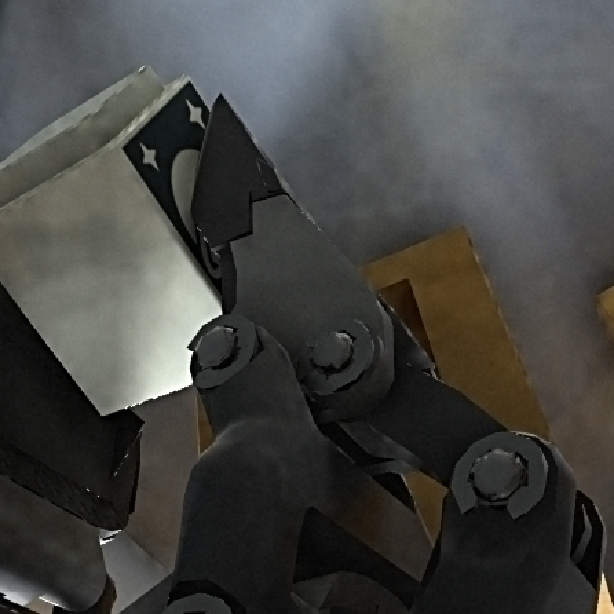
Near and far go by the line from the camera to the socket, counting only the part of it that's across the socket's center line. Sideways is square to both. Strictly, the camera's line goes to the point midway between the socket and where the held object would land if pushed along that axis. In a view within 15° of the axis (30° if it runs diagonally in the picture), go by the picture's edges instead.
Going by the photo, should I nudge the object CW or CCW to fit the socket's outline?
Nudge it 12.2° CCW.

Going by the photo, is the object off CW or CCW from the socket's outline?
It's off 12.2° CW.

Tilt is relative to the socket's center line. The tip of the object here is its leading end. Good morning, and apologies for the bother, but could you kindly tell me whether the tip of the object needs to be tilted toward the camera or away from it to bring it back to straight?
Away

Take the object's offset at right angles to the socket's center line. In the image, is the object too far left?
Yes

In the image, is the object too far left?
Yes

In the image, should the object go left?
No

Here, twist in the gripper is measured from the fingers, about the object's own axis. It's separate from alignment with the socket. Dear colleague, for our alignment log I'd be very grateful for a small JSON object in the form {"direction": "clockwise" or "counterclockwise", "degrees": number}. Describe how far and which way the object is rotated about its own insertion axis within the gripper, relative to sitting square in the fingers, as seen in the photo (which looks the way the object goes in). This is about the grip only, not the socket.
{"direction": "clockwise", "degrees": 10.0}

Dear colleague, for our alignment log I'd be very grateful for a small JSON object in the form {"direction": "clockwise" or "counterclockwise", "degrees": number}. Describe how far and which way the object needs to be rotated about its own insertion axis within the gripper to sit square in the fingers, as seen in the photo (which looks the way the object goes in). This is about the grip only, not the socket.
{"direction": "counterclockwise", "degrees": 10.0}

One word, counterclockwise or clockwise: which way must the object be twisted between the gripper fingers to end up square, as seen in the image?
counterclockwise
